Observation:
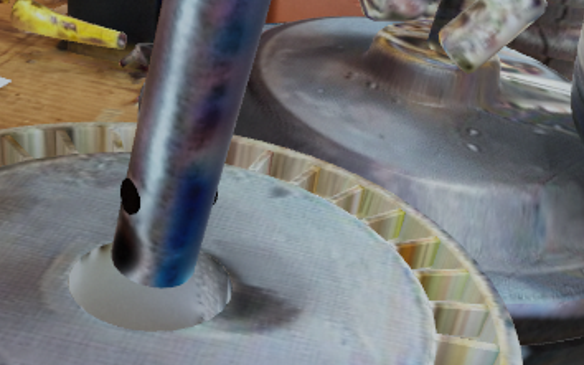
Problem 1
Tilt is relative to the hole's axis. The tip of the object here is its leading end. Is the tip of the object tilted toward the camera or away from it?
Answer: away
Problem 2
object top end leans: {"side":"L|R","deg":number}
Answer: {"side":"R","deg":8}
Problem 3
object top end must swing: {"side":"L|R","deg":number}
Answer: {"side":"L","deg":8}
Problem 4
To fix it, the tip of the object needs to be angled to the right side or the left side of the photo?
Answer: It needs to be angled to the right side.
